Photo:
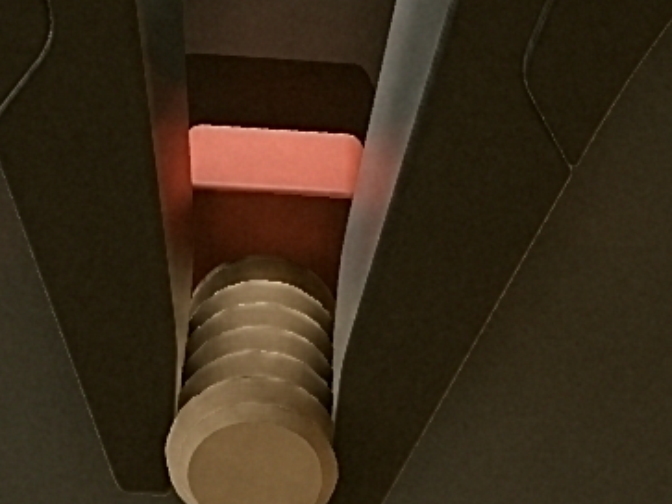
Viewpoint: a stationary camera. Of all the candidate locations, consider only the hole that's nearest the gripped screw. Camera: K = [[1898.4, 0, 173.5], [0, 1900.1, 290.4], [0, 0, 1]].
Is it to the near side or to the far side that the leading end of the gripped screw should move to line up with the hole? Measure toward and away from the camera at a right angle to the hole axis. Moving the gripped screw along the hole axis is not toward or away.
near side
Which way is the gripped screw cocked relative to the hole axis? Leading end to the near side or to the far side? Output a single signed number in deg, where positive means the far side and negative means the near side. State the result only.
-8
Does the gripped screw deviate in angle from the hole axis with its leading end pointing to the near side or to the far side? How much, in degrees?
8° to the near side
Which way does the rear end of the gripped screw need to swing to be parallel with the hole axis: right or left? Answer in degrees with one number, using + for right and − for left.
-1
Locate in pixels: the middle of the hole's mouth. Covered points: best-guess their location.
[262, 208]
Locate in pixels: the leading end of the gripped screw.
[266, 252]
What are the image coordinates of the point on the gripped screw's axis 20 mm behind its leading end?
[257, 370]
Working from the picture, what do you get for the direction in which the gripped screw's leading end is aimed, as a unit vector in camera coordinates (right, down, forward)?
[0.08, -0.48, 0.87]
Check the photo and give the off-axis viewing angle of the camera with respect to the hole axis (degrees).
18
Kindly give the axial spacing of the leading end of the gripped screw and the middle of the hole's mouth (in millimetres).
4.5
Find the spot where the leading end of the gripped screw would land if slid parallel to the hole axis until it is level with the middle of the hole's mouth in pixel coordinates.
[268, 235]
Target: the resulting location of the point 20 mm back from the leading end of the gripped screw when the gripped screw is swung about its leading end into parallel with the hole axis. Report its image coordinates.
[256, 338]
